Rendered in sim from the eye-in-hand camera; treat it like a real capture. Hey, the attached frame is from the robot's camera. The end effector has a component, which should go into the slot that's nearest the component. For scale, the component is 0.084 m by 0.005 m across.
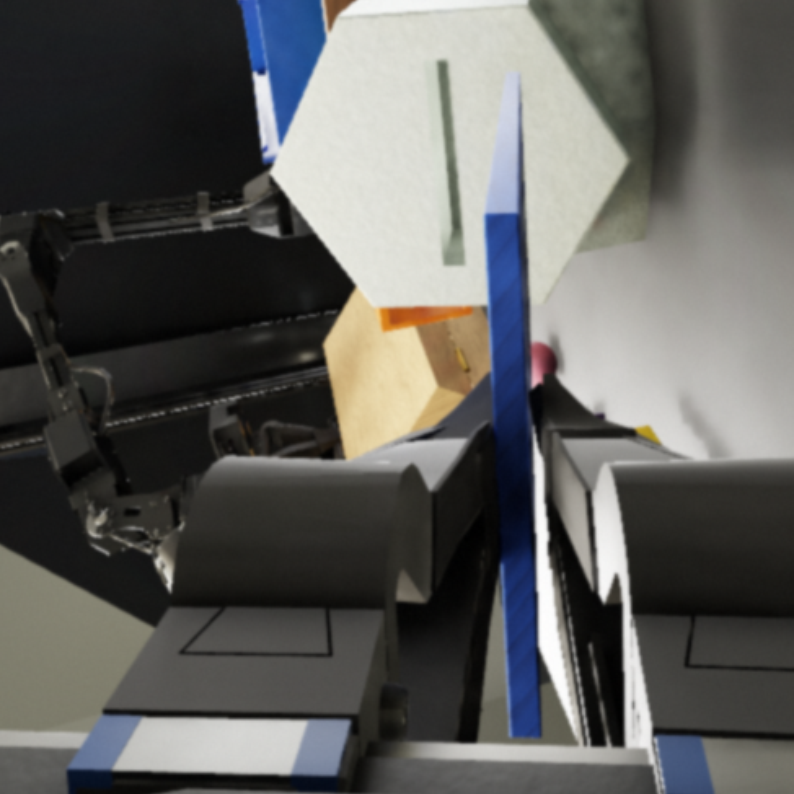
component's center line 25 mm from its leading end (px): (517, 202)

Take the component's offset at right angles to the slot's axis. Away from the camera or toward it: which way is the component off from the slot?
toward

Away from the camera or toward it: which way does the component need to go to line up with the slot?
away

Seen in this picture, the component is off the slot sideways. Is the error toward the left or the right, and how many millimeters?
Toward the right, 29 mm

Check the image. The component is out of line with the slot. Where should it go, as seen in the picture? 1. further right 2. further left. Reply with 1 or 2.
2
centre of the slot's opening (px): (445, 166)

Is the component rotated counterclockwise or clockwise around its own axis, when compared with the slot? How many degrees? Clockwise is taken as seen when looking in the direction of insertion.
0.8° clockwise
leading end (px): (518, 185)

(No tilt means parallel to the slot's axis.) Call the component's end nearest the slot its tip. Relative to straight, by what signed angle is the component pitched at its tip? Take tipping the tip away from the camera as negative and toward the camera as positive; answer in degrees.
-9.1°

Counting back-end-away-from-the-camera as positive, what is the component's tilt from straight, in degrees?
-9.1 degrees
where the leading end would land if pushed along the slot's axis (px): (520, 161)
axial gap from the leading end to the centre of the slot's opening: 25 mm
